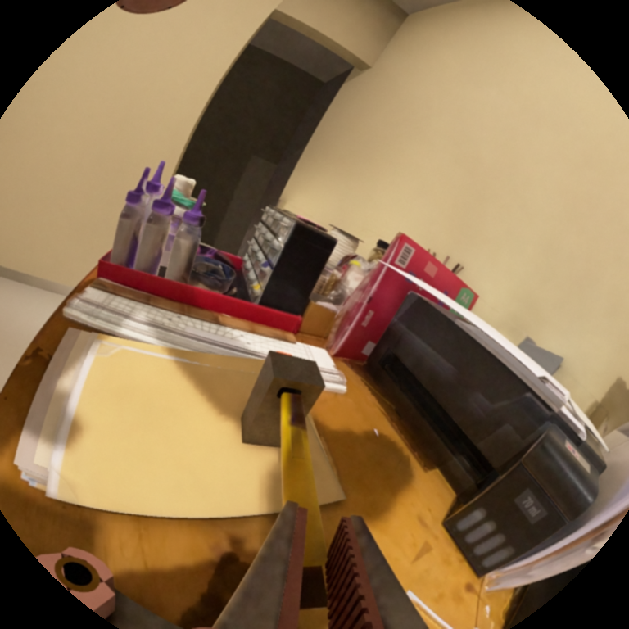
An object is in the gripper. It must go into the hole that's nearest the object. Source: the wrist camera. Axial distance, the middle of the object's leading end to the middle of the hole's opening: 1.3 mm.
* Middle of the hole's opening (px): (289, 394)
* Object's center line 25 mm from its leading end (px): (293, 420)
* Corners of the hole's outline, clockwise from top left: (281, 386), (303, 390), (296, 401), (275, 397)
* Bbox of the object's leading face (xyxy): [281, 391, 301, 402]
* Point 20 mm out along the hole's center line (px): (294, 417)
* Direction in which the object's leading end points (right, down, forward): [-0.12, -0.25, 0.96]
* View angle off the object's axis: 33°
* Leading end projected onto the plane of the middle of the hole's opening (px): (291, 396)
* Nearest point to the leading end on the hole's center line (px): (289, 395)
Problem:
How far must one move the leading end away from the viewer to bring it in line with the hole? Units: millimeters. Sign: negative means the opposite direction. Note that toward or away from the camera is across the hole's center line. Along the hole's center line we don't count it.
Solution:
-2.2
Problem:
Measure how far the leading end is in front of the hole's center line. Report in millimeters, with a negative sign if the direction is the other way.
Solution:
-2.2
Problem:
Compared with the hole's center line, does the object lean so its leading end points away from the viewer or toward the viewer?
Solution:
Away
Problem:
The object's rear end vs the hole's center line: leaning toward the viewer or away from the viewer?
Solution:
Toward
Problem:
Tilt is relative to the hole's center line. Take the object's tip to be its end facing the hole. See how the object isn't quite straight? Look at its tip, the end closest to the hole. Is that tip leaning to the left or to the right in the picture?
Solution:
Right
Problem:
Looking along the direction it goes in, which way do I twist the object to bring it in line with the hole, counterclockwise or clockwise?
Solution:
Twist it 11° clockwise.
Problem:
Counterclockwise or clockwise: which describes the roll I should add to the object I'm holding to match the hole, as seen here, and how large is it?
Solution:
Clockwise, 11°.
